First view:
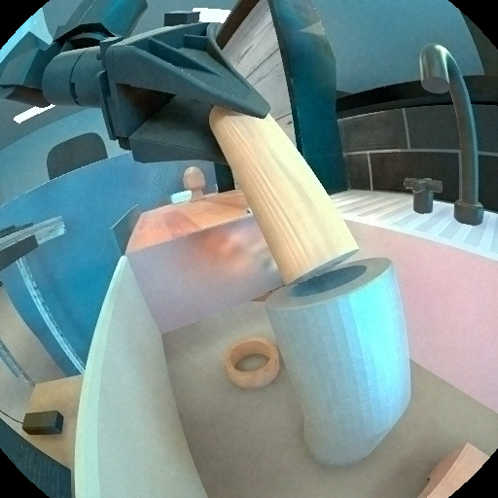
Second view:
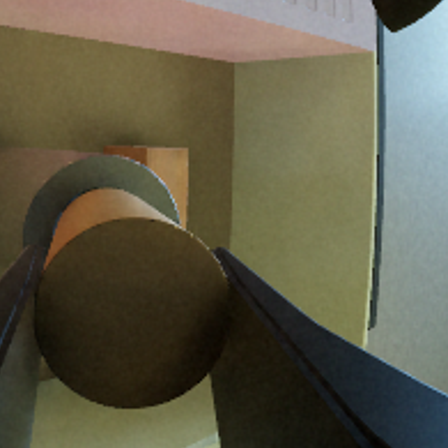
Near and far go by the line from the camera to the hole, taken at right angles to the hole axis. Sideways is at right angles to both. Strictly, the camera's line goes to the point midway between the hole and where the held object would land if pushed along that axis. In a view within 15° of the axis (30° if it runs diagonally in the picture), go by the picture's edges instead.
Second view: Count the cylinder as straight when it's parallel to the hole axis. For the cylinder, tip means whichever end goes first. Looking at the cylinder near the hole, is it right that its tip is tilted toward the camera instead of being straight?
No

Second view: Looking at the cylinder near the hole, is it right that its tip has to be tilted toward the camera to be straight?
Yes

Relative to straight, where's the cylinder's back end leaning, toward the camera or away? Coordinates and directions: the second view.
It's leaning toward the camera.
